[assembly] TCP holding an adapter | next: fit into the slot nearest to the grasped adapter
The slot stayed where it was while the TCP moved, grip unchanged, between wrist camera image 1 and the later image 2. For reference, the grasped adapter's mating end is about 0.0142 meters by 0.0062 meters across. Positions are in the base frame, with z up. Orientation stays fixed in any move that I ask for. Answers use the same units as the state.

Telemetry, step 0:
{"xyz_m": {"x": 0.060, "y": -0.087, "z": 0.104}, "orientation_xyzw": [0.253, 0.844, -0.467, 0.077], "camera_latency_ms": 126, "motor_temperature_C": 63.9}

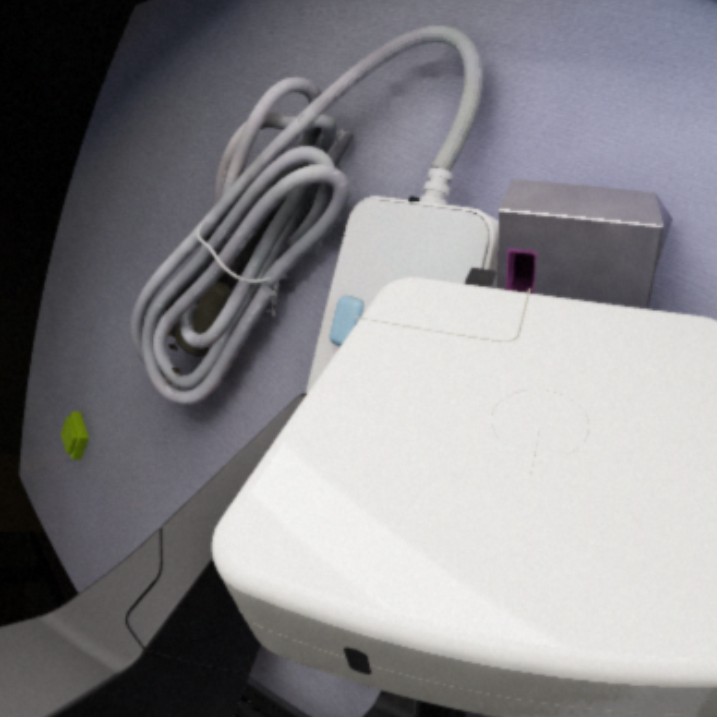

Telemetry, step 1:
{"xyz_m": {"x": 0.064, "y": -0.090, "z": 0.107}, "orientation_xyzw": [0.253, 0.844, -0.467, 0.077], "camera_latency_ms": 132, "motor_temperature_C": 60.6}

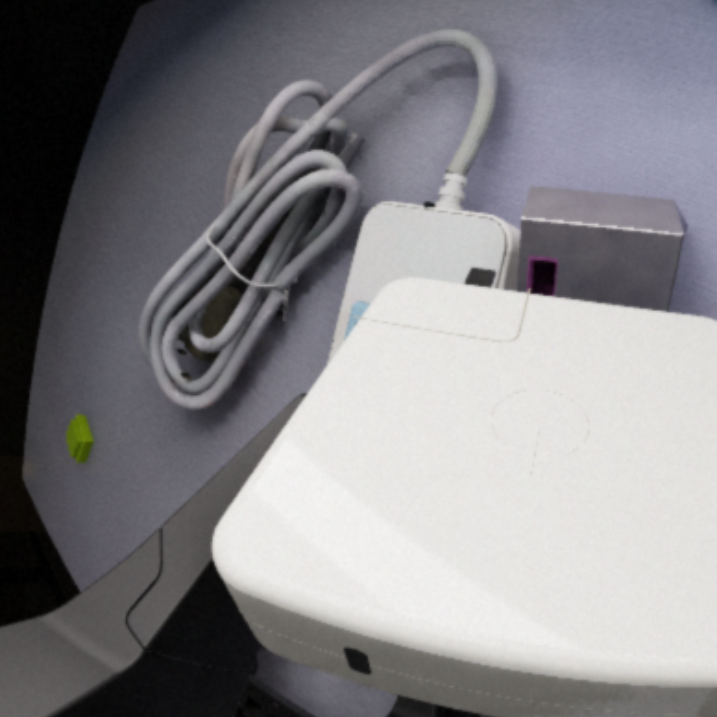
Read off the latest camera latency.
132 ms

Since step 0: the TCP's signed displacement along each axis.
{"x": 0.004, "y": -0.003, "z": 0.003}
